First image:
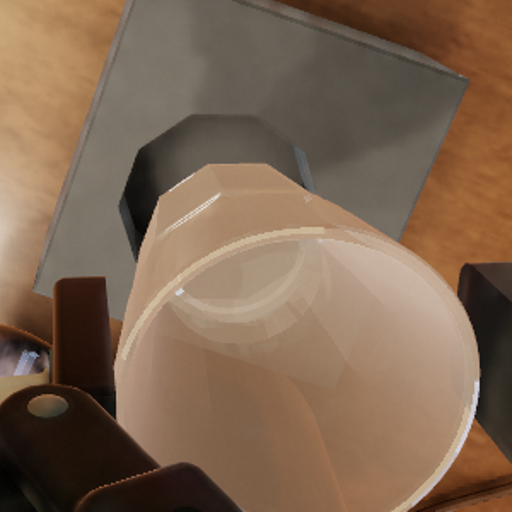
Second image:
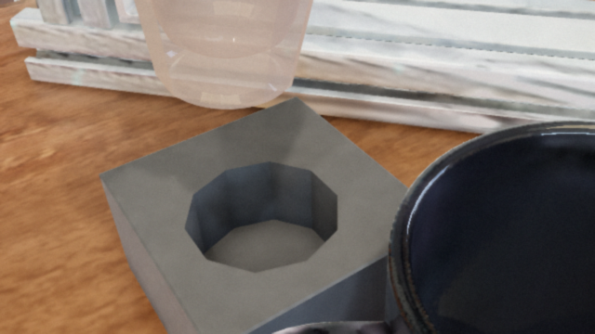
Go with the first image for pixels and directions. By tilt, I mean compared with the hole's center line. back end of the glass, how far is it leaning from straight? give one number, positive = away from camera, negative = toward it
+5°
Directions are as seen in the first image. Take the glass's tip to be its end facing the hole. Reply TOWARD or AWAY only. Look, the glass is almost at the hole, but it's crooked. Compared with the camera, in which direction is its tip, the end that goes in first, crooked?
TOWARD
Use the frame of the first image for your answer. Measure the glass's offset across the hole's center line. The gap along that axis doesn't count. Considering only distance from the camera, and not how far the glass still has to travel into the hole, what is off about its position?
It is too close to the camera
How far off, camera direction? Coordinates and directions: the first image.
6.6 mm too close to the camera.
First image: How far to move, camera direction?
6.6 mm away from the camera.
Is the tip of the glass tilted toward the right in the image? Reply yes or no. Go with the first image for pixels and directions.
no
